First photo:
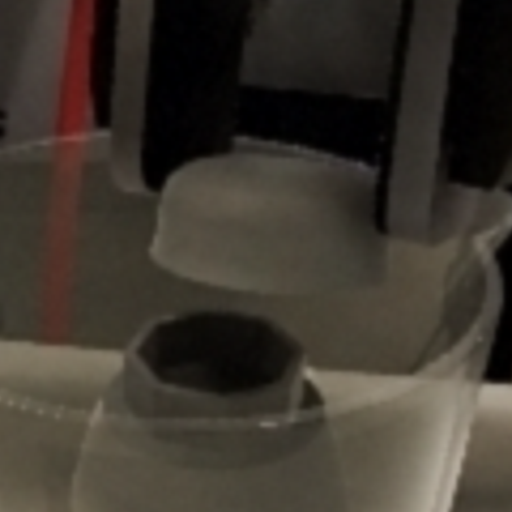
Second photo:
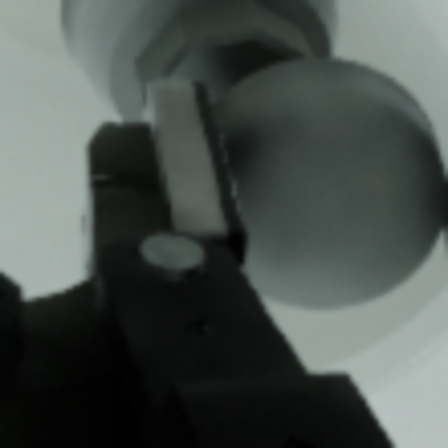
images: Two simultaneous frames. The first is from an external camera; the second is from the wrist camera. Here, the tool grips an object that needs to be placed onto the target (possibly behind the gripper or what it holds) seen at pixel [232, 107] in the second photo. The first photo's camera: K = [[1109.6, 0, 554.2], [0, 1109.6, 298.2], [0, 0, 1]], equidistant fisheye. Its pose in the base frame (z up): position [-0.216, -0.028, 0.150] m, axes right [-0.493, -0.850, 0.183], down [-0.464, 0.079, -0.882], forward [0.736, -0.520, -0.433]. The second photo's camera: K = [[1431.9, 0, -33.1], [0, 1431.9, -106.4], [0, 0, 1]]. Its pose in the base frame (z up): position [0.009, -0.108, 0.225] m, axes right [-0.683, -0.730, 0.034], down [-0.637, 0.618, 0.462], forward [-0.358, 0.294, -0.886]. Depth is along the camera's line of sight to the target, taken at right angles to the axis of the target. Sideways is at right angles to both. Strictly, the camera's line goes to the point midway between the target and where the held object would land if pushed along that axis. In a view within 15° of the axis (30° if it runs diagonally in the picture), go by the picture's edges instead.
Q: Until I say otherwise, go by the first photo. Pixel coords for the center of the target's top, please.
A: (215, 351)
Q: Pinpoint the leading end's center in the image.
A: (272, 258)
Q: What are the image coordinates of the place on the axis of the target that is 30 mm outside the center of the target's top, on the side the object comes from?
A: (229, 129)
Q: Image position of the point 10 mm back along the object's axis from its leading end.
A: (279, 177)
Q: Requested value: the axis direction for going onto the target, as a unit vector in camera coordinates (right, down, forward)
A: [-0.18, 0.88, 0.43]
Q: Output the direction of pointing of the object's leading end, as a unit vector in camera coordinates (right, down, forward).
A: [-0.15, 0.95, 0.26]
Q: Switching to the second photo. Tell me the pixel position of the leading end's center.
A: (312, 172)
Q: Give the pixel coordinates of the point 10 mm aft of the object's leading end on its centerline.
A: (329, 215)
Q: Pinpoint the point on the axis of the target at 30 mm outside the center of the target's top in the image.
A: (286, 269)
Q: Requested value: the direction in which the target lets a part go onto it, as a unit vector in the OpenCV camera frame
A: [-0.03, -0.46, 0.89]
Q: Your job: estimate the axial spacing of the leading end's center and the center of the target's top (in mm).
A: 14.7
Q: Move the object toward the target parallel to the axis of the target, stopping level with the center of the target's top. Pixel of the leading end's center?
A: (284, 99)
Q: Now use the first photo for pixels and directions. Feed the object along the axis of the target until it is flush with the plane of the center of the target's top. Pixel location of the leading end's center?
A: (264, 362)
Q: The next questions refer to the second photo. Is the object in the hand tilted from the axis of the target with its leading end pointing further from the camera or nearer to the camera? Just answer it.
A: further
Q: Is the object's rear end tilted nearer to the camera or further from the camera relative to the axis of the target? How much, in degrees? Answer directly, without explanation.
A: 11 degrees nearer
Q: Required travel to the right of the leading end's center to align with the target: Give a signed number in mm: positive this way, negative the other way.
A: -6.5
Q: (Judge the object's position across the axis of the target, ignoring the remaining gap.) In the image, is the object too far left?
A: No
